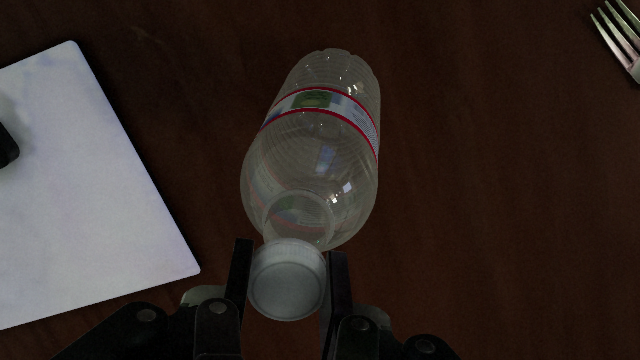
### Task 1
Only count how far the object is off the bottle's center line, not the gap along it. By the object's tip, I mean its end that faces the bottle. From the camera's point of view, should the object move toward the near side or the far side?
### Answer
Toward the near side.

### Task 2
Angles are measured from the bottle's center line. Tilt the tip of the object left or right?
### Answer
Right
